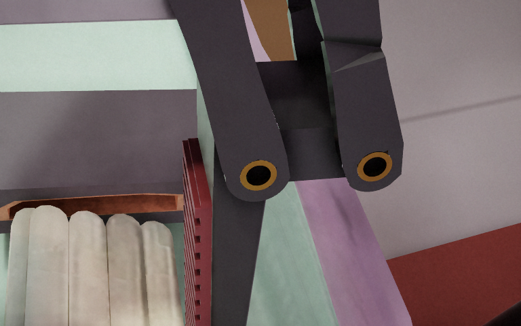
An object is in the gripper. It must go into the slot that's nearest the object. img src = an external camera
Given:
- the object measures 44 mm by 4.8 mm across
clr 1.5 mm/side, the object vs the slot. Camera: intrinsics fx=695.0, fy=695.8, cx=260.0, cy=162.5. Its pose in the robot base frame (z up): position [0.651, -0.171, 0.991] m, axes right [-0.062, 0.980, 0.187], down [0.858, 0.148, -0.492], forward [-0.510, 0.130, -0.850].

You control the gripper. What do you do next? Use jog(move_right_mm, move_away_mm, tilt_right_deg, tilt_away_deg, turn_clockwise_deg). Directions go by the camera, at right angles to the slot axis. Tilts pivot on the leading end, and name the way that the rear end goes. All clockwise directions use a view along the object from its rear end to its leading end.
jog(-0.2, -0.7, 1, 1, -17)

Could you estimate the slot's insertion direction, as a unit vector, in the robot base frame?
[-0.95, -0.21, -0.24]

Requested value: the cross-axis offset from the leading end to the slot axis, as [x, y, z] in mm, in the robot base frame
[-0.1, -0.3, 0.7]

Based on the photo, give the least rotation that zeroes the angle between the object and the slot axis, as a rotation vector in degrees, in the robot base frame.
[0, 1, 1]
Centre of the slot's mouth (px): [94, 205]
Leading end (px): [96, 215]
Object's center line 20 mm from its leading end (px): [97, 273]
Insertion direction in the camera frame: [-0.19, -0.72, 0.66]
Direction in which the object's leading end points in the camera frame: [-0.18, -0.71, 0.68]
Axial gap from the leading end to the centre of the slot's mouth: 3.0 mm
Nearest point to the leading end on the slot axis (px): [95, 213]
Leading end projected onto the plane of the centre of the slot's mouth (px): [95, 207]
